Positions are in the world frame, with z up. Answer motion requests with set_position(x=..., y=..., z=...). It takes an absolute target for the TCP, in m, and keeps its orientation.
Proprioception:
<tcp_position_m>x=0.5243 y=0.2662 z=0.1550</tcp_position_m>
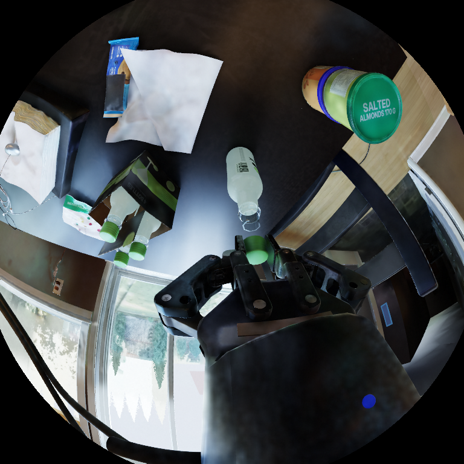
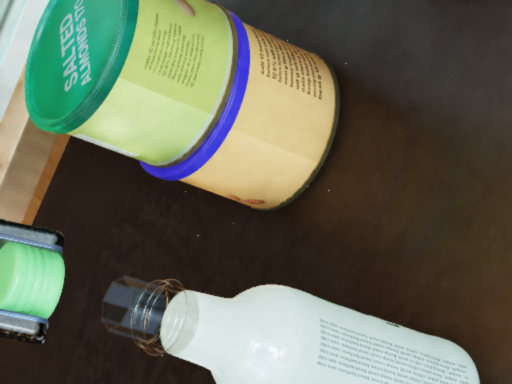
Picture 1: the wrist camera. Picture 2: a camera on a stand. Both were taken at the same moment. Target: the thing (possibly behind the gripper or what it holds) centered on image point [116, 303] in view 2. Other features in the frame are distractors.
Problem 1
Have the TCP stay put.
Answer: set_position(x=0.5243, y=0.2662, z=0.1550)
